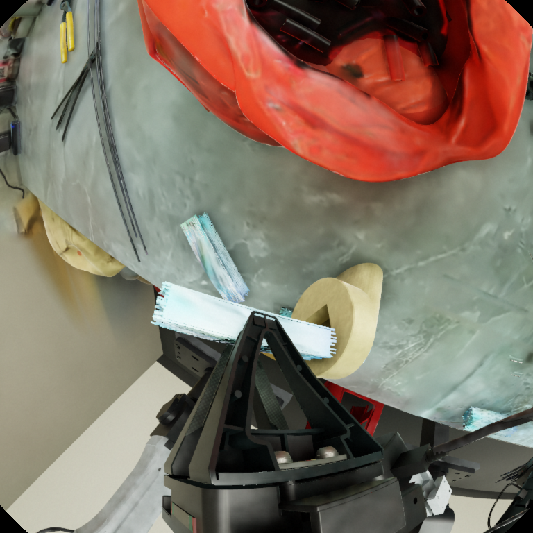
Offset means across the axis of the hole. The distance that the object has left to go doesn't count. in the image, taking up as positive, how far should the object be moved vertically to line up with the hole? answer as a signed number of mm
+11.6 mm
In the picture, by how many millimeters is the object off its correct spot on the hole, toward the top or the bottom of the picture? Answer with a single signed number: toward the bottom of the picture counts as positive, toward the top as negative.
+11.6 mm
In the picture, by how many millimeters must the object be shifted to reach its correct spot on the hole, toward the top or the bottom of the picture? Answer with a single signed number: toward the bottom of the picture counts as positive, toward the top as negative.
-11.6 mm
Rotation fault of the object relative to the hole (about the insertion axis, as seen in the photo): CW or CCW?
CW
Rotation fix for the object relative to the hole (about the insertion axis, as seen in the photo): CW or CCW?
CCW
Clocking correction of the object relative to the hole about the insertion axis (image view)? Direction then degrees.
CCW 18 deg
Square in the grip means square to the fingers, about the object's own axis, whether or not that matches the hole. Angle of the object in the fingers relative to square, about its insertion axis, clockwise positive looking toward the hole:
+23°
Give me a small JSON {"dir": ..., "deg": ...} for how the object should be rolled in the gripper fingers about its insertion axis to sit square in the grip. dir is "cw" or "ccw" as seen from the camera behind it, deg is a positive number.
{"dir": "ccw", "deg": 23}
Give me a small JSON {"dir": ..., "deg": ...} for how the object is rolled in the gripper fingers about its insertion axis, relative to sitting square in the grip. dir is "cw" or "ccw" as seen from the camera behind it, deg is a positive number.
{"dir": "cw", "deg": 23}
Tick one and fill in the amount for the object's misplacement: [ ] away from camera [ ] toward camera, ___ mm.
Toward camera, 13.5 mm
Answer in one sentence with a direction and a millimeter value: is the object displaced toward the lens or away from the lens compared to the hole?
It is displaced 13.5 mm toward the lens.
